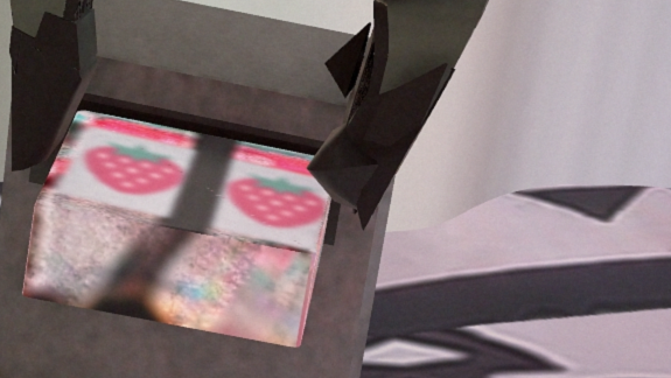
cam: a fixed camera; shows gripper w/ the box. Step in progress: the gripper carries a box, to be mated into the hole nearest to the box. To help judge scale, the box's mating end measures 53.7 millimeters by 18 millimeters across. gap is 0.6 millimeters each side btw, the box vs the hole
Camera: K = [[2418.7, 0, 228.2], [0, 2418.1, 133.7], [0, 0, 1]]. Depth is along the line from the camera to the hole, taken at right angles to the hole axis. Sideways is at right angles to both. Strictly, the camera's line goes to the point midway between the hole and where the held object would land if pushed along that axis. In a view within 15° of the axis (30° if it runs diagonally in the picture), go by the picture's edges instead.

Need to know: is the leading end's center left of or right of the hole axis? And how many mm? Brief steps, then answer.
Leading end at (200, 175), hole at (186, 164)
Gap along the axis ≈ 6.7 mm
Pushed straight in, it lands at (207, 162)
Its miss has a component of 17.7 px right
Scale that way ≈ 4.94 px/mm
Offset = 17.7 / 4.94 = 3.6 mm
Final answer: Right, 3.6 mm

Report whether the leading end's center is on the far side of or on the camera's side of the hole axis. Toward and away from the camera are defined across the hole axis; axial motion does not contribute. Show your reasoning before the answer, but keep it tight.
Leading end at (200, 175), hole at (186, 164)
Gap along the axis ≈ 6.7 mm
Pushed straight in, it lands at (207, 162)
Its miss has a component of 11.8 px towards the camera
Scale that way ≈ 4.38 px/mm
Offset = 11.8 / 4.38 = 2.7 mm
Final answer: Camera's side

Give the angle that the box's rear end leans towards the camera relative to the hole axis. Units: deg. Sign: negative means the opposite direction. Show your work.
If it were straight, the box would be seen about 28° from end-on
It's seen about 20° from end-on
Its rear end leans 28 - 20 = 8° towards the camera, so its leading end points away from the camera
Final answer: 8
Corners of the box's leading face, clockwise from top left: (78, 107), (338, 159), (323, 244), (66, 192)
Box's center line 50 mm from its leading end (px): (153, 255)
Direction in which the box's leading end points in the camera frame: [0.16, -0.27, 0.95]
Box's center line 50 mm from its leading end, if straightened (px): (142, 290)
